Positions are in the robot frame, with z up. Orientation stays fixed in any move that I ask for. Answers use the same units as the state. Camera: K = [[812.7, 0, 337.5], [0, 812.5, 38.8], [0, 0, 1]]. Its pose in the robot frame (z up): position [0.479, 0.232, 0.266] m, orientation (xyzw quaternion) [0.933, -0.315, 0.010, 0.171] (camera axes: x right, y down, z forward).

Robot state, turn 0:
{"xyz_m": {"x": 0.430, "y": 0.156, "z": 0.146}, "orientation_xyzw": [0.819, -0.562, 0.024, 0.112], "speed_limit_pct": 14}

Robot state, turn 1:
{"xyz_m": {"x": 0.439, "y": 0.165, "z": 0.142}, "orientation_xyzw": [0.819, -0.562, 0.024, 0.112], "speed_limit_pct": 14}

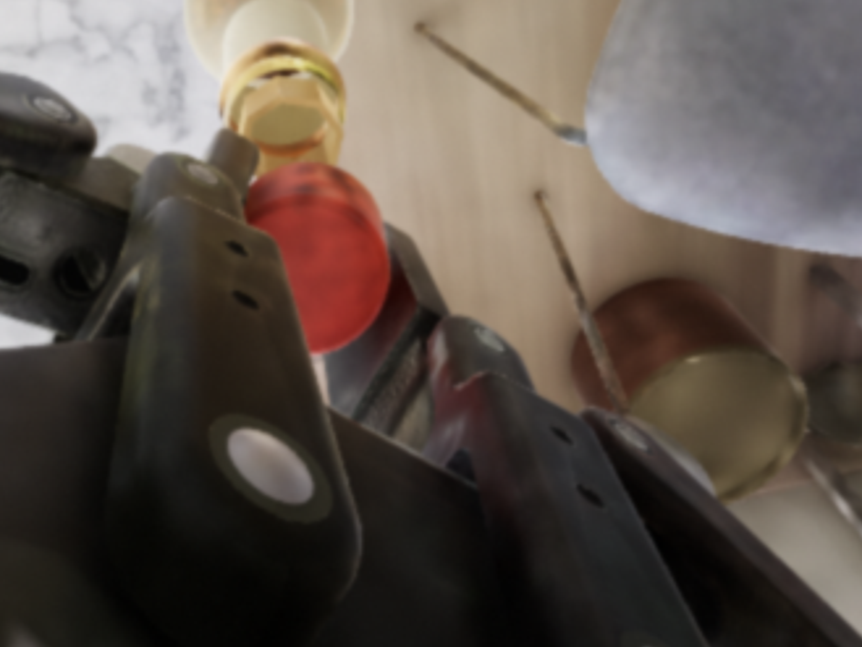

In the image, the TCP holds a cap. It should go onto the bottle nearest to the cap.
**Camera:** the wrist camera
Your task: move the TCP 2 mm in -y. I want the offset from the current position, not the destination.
{"x": 0.000, "y": -0.002, "z": 0.000}

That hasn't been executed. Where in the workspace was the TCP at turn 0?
{"x": 0.430, "y": 0.156, "z": 0.146}

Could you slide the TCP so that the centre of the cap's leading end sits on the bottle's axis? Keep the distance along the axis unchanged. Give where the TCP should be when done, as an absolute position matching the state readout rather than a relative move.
{"x": 0.441, "y": 0.168, "z": 0.142}

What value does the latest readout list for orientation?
[0.819, -0.562, 0.024, 0.112]
